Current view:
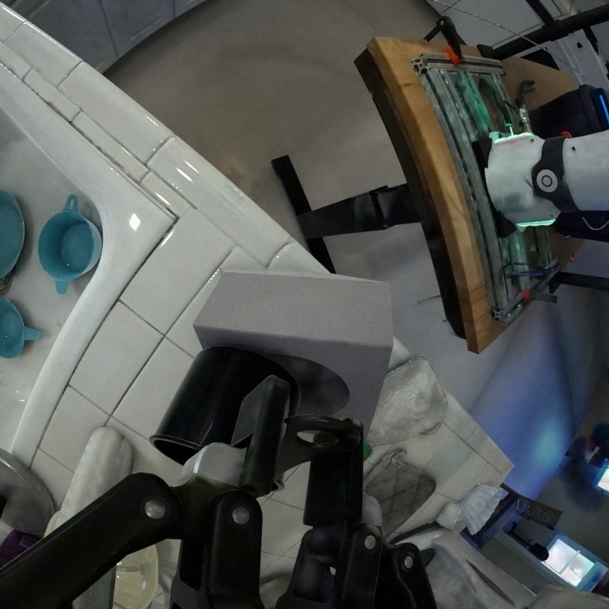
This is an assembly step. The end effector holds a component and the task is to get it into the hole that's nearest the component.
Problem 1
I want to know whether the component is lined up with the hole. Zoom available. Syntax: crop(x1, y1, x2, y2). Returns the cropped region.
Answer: crop(110, 140, 470, 500)
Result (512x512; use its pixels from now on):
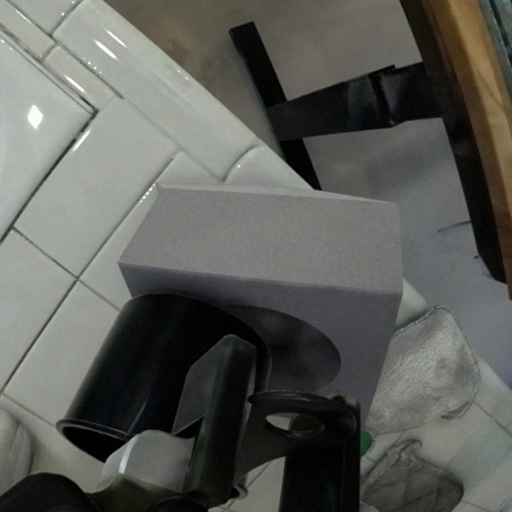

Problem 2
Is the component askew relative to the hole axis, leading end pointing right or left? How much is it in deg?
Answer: right, 1°

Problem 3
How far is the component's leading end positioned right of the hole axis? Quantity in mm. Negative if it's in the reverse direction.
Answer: -30

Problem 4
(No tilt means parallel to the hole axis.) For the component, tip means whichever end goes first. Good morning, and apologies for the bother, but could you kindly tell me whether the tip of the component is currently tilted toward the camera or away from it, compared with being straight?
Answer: Toward

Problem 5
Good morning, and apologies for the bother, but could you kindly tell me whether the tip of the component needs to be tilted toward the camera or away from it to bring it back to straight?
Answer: Away

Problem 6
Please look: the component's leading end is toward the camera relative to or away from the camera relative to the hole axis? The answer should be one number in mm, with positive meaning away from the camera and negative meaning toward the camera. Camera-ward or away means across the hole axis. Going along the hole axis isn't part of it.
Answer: -3
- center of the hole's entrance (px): [259, 356]
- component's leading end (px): [194, 340]
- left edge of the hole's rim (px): [180, 332]
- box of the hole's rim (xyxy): [180, 304, 341, 395]
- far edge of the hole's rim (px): [244, 389]
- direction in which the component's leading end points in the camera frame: [0.20, -0.67, 0.71]
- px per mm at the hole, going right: 2.2
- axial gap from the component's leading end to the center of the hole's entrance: 4 mm
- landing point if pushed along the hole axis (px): [197, 333]
